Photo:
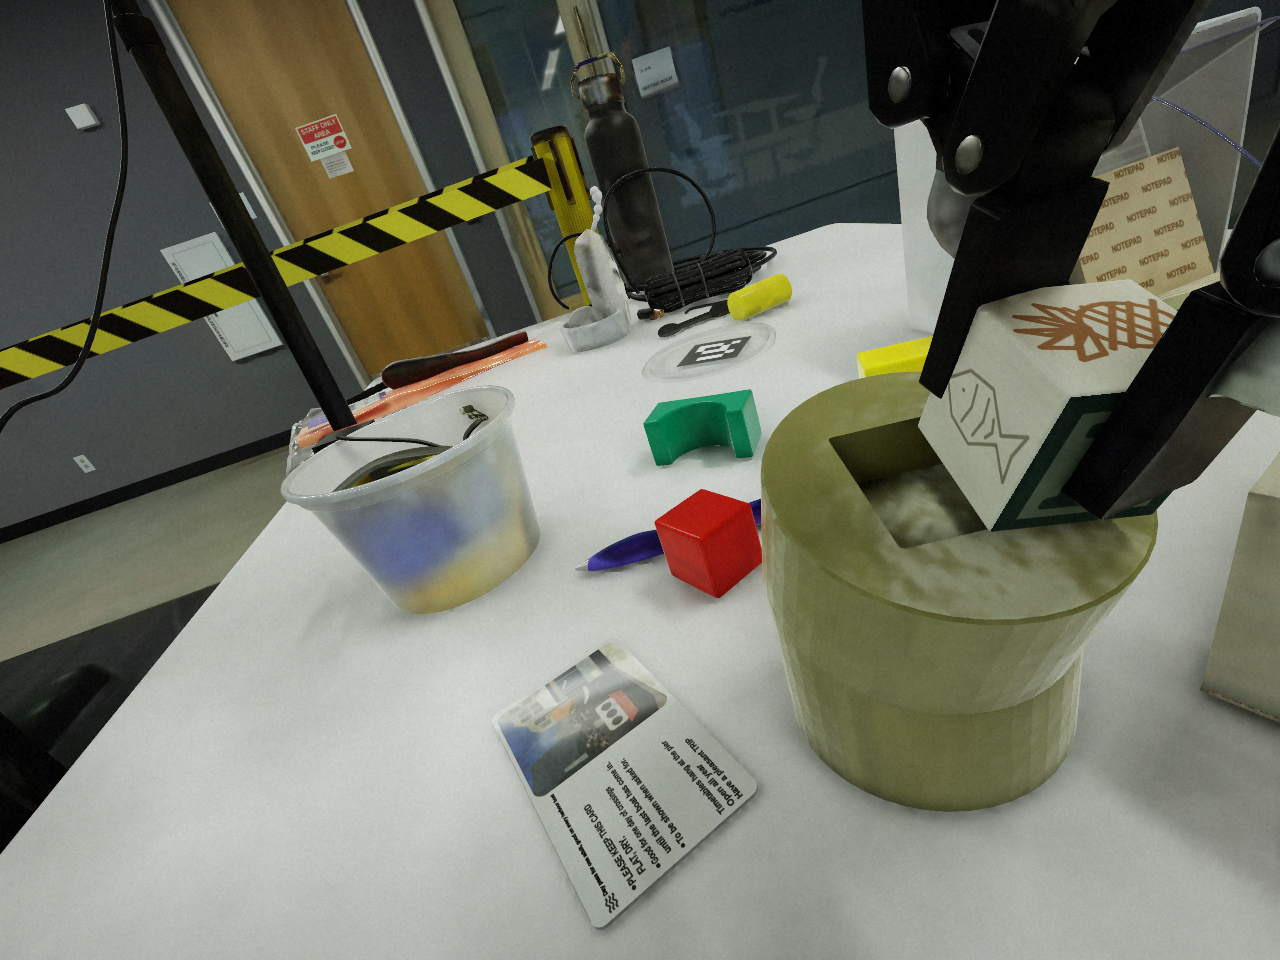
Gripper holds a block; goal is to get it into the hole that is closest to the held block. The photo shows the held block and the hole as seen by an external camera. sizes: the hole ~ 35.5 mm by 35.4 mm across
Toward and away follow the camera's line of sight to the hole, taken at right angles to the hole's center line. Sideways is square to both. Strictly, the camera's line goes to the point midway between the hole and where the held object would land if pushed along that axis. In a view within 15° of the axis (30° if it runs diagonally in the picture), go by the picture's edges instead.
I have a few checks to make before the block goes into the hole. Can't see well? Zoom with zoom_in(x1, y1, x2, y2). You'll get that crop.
zoom_in(630, 250, 1280, 900)
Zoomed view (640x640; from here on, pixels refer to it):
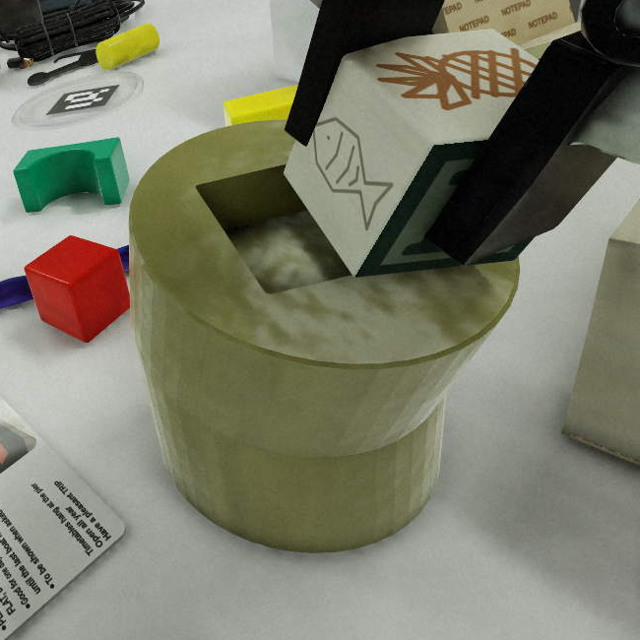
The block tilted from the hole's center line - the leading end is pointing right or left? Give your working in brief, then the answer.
Leading end at [387, 213]
30 mm back along its center line: [464, 81]
If it were straight, that would be at [443, 81]
The difference has a component of 20.4 px right
At about 7.44 px/mm, that's 20.4 / 7.44 = 2.7 mm
Its tail end leans asin(2.7 / 30) = 5° that way, so its leading end points left
Final answer: left
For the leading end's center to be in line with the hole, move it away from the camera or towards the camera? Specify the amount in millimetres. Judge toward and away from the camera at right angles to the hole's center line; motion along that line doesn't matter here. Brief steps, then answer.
Leading end at [387, 213], hole at [304, 216]
Gap along the axis ≈ 6.5 mm
Pushed straight in, it lands at [378, 236]
Its miss has a component of 0.7 px towards the camera
Scale that way ≈ 3.17 px/mm
Offset = 0.7 / 3.17 = 0.2 mm
Final answer: 0.2 mm away
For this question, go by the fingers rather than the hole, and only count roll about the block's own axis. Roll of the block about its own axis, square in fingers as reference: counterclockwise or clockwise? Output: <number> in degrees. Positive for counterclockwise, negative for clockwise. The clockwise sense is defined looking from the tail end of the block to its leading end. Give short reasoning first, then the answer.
Across its leading end, its midline runs from [348, 166] to [434, 271]
Square in the fingers, that would run from [332, 169] to [454, 266]
So it's rolled about 15° clockwise
Final answer: -15
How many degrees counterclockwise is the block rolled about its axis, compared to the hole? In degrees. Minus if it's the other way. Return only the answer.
-5
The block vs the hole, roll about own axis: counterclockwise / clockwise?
clockwise
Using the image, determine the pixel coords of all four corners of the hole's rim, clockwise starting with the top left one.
[194, 185], [334, 152], [438, 254], [266, 295]
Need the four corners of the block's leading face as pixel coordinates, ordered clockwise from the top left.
[281, 173], [416, 159], [515, 262], [353, 280]
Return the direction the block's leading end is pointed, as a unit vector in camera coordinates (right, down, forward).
[0.06, 0.70, 0.71]
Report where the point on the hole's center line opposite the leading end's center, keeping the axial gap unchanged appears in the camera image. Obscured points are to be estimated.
[310, 194]
